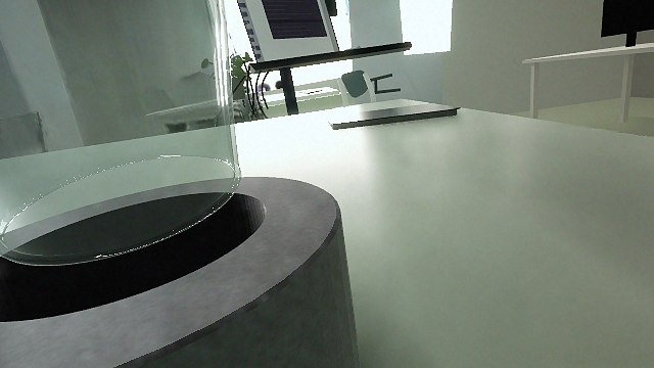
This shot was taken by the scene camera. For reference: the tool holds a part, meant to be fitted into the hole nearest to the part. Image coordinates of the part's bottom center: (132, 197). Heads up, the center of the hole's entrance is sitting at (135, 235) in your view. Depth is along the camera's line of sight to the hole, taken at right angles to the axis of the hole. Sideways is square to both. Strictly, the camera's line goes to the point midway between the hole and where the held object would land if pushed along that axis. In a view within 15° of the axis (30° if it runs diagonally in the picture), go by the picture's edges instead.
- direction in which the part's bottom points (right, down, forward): [0.09, 0.90, 0.44]
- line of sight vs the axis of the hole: 72.6 deg
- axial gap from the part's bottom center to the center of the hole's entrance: 8.0 mm
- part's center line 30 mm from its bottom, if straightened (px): (90, 57)
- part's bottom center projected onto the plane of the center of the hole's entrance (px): (142, 229)
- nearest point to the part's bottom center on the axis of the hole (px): (124, 201)
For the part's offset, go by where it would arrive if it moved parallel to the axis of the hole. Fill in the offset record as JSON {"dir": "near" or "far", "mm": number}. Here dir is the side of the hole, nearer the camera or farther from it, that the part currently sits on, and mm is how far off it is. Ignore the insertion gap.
{"dir": "far", "mm": 2.9}
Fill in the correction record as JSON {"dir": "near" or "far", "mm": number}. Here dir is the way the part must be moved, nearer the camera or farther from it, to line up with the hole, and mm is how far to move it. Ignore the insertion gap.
{"dir": "near", "mm": 2.9}
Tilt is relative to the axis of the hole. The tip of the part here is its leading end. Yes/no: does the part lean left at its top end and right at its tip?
yes
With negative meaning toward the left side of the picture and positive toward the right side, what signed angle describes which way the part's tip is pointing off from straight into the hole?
+2.9°
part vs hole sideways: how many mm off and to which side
1.7 mm, right
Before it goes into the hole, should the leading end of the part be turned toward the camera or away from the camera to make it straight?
toward
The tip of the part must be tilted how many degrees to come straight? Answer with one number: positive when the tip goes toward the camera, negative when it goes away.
+9.7°
